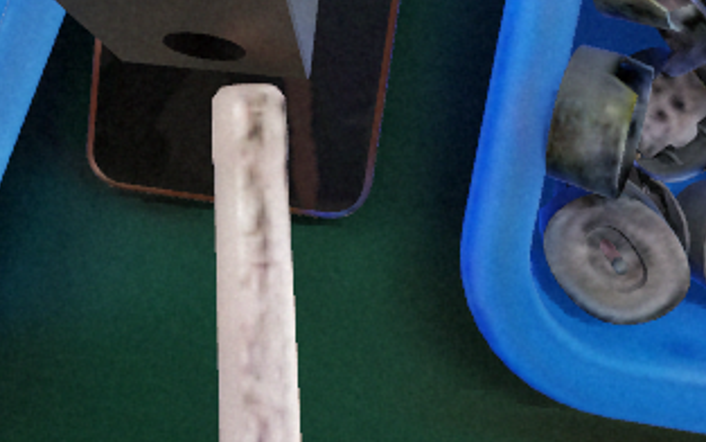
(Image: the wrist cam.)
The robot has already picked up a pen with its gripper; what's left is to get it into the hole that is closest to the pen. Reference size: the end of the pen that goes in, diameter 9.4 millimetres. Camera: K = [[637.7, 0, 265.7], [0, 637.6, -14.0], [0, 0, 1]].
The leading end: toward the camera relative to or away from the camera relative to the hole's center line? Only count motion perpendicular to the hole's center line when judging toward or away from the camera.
Toward
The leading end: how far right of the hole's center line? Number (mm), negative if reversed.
6.3
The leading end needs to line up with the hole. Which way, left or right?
Left
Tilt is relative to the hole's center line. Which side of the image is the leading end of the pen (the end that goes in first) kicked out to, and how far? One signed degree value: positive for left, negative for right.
11°
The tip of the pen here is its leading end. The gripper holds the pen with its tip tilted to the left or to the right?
The tip is tilted to the left.
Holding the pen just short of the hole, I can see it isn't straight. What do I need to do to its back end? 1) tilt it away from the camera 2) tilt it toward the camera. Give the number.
2
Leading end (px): (247,87)
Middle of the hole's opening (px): (204,47)
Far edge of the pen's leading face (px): (245,91)
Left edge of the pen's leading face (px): (211,88)
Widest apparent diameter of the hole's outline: 85 px
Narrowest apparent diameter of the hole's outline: 25 px
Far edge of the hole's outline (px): (203,59)
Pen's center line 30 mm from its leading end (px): (256,358)
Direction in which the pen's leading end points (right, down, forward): [-0.04, -0.96, 0.27]
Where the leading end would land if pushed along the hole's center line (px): (253,50)
